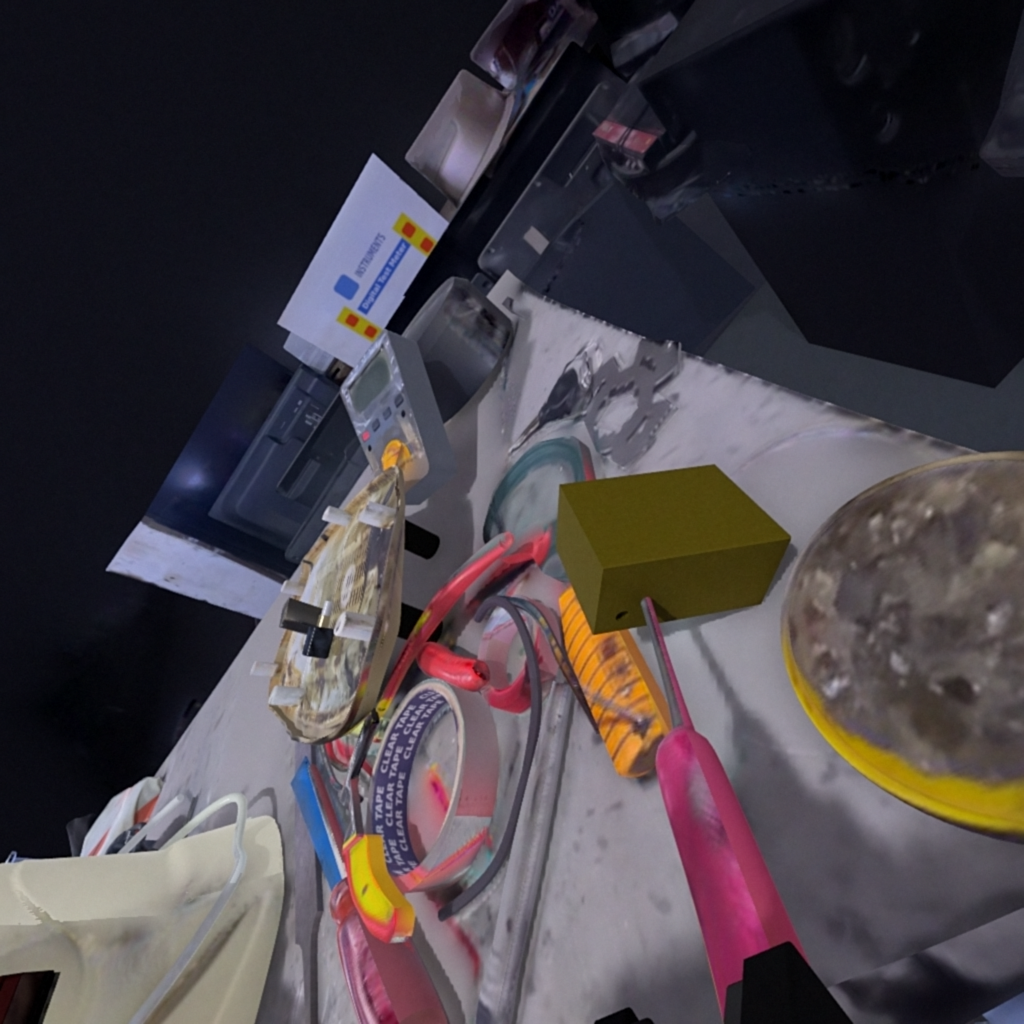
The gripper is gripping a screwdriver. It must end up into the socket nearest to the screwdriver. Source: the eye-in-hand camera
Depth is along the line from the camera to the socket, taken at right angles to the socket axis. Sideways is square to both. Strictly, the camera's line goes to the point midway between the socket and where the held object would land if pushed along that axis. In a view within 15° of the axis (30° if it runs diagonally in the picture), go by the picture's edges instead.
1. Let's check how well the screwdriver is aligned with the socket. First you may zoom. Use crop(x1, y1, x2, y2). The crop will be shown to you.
crop(580, 530, 700, 650)
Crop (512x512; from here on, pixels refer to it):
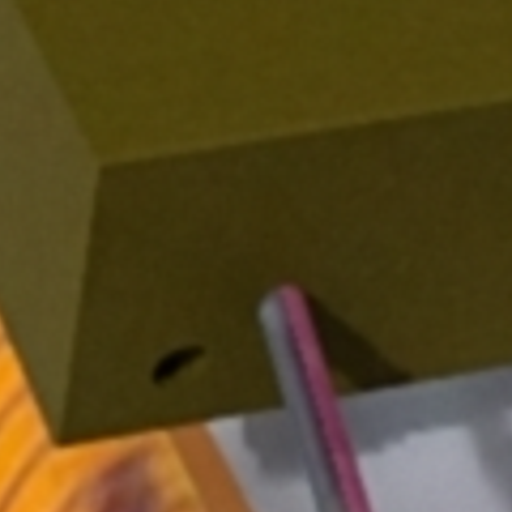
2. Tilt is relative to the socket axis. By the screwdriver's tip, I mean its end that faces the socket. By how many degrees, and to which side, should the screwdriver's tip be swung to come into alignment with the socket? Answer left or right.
7.1 degrees, left
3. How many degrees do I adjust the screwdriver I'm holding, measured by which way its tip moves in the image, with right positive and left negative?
-7.1°
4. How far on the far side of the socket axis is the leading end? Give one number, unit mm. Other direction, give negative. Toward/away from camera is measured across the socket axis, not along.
-3.8
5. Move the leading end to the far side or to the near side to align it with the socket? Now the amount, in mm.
3.8 mm to the far side
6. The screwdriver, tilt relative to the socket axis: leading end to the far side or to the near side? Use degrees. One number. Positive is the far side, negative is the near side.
+19.0
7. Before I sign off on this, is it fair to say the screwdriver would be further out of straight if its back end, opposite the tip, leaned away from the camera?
No
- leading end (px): [281, 306]
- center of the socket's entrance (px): [181, 367]
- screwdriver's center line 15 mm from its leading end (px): [322, 422]
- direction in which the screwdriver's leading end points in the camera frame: [0.06, -0.40, 0.91]
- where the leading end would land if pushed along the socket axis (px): [272, 291]
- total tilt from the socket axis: 20.2°
